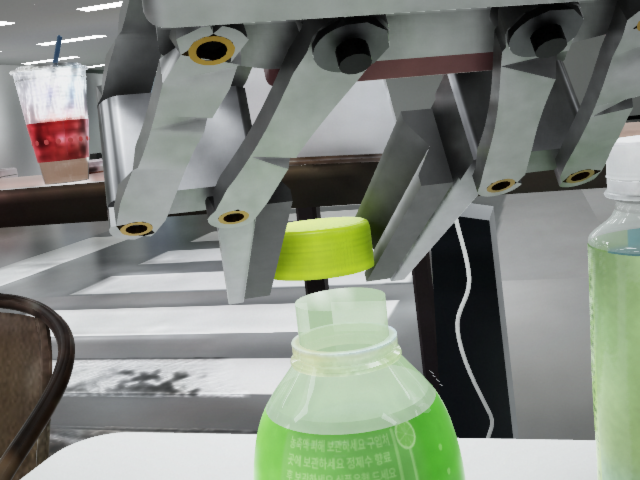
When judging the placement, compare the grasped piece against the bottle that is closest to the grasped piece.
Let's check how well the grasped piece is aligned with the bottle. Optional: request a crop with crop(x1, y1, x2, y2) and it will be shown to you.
crop(200, 120, 440, 360)
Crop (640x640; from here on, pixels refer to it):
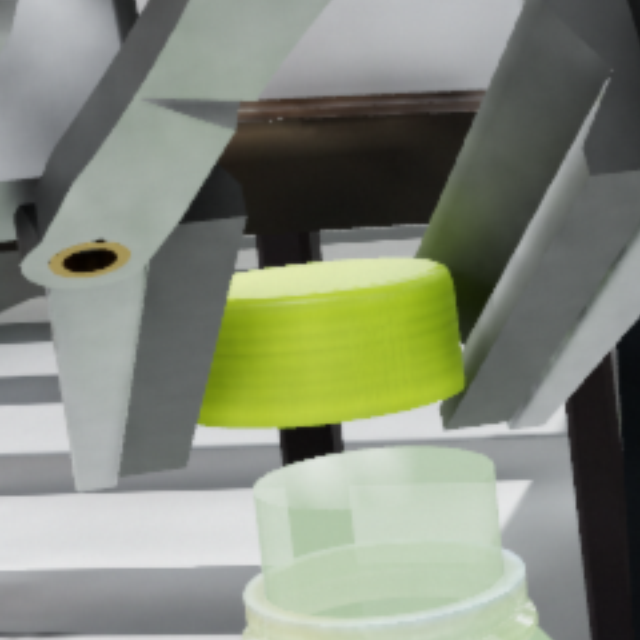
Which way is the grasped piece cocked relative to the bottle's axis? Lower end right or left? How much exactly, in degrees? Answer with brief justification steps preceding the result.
Lower end at x=321, y=397
10 mm back along its center line: x=311, y=304
If it were straight, that would be at x=311, y=304
The difference has a component of 0.1 px left
At about 9.54 px/mm, that's 0.1 / 9.54 = 0.0 mm
Its back end leans asin(0.0 / 10) = 0° that way
=> 0°
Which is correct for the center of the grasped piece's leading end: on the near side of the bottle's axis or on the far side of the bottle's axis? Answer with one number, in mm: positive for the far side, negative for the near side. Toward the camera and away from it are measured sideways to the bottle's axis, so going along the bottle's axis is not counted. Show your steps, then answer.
Lower end at x=321, y=397, bottle at x=373, y=476
Gap along the axis ≈ 8.8 mm
Pushed straight on, it lands at x=330, y=478
Its miss has a component of 2.7 px to the far side
Scale that way ≈ 2.29 px/mm
Offset = 2.7 / 2.29 = 1.2 mm
=> 1.2
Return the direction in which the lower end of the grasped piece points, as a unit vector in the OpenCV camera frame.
[0.11, 0.99, 0.13]
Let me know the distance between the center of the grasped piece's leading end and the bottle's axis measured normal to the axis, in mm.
4.7
